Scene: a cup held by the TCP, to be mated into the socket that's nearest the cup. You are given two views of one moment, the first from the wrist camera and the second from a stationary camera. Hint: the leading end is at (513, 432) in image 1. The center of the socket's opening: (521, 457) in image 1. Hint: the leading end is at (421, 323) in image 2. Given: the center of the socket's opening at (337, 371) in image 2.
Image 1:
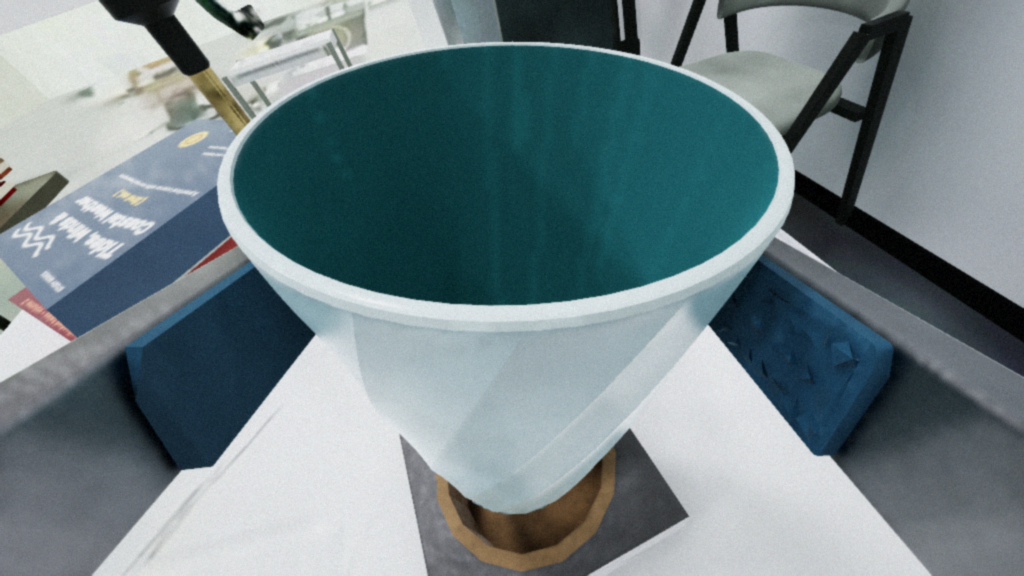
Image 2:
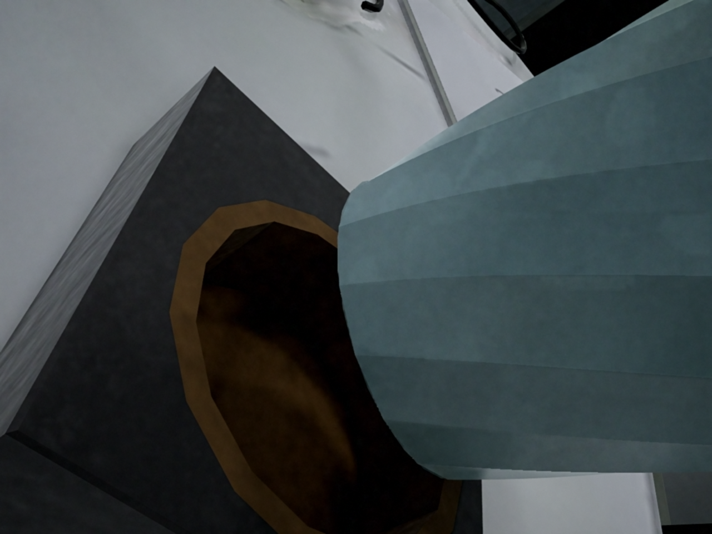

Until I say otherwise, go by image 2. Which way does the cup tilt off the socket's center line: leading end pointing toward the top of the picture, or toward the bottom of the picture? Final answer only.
up
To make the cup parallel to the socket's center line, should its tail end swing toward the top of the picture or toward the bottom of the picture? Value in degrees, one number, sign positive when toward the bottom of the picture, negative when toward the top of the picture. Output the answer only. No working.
-12.0
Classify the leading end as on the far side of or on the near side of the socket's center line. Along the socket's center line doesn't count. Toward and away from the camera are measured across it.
far side
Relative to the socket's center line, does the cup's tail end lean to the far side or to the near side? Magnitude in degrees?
4.4 degrees to the far side
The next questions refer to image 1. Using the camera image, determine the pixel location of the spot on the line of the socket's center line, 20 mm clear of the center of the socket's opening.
(511, 441)
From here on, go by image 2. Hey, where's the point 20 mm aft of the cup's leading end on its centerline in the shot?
(520, 293)
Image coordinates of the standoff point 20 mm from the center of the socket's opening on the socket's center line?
(413, 327)
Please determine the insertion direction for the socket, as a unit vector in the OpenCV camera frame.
[-0.72, 0.48, 0.50]
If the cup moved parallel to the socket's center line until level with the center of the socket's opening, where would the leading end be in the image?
(346, 366)
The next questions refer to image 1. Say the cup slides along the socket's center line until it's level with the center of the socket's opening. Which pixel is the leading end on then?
(523, 449)
